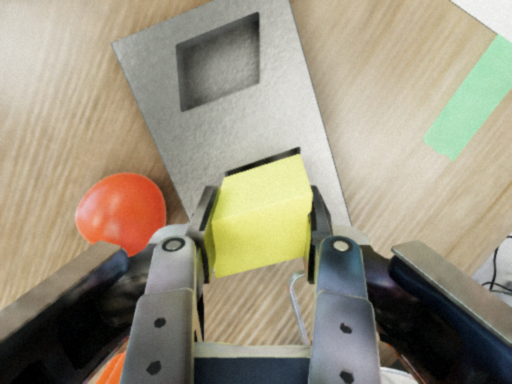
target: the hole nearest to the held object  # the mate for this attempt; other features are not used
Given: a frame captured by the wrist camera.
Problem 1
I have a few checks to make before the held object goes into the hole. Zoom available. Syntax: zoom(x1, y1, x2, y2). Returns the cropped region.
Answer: zoom(170, 110, 330, 270)
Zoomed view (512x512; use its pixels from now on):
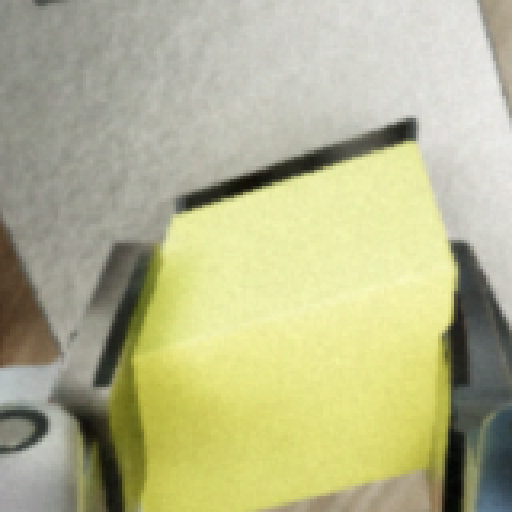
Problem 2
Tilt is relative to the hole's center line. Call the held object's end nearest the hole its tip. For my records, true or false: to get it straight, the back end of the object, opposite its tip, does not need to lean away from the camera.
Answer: True
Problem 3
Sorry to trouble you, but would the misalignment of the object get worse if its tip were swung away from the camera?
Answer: No
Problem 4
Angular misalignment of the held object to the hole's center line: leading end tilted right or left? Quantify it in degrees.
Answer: 0.7° right
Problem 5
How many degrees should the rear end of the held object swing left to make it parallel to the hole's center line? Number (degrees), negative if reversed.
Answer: -0.7
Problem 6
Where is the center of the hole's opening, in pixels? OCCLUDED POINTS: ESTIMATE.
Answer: (294, 249)
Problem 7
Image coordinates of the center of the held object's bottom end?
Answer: (291, 260)
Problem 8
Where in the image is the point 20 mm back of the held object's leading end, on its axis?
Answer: (289, 326)
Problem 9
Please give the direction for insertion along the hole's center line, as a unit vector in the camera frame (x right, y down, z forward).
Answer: [0.02, -0.28, 0.96]
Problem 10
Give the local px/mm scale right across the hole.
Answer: 6.1
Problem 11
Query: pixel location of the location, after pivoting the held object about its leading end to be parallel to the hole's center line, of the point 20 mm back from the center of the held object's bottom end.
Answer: (291, 300)
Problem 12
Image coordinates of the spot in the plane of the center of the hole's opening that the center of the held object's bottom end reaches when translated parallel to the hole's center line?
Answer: (291, 251)
